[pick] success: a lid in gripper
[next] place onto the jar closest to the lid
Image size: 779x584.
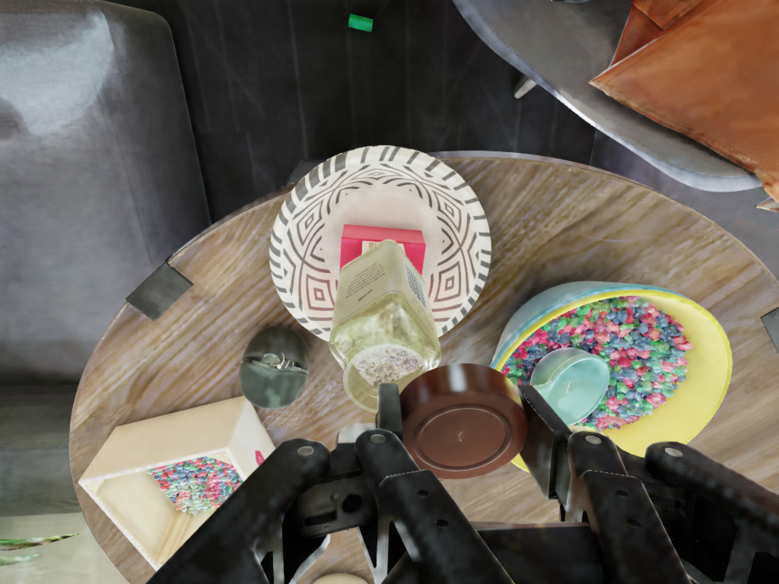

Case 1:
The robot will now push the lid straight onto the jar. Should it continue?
No. Tilt the lid's back end 5° towards the camera, pivoting on its leading end. Move the lid 25.3 mm left and 9.9 mm away from the camera. Then slide it straight on.
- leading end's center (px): (456, 410)
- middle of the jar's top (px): (387, 380)
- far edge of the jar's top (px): (393, 413)
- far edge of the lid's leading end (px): (459, 451)
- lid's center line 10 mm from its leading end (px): (461, 433)
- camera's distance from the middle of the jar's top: 19.9 cm
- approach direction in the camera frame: [-0.03, -0.46, 0.89]
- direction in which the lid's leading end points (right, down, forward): [-0.03, -0.54, 0.84]
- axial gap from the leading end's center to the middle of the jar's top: 34.0 mm
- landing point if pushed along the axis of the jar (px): (443, 354)
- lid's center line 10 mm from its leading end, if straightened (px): (461, 431)
